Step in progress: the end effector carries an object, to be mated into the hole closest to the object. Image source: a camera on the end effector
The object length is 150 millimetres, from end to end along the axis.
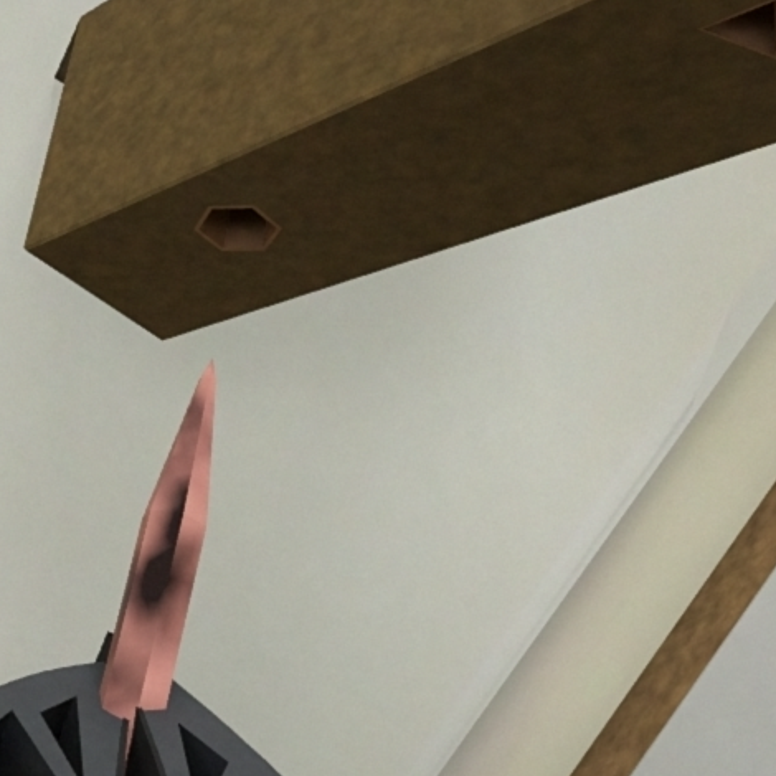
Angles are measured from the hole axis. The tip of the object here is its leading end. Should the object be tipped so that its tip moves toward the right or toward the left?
Its tip should move toward the left.

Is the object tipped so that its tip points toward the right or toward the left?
Its tip points toward the right.

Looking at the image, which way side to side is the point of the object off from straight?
Right

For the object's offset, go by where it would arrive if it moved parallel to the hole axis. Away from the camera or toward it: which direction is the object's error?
Toward the camera.

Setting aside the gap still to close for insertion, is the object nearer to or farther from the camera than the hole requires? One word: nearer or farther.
nearer

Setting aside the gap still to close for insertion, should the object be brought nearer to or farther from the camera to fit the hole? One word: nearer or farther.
farther
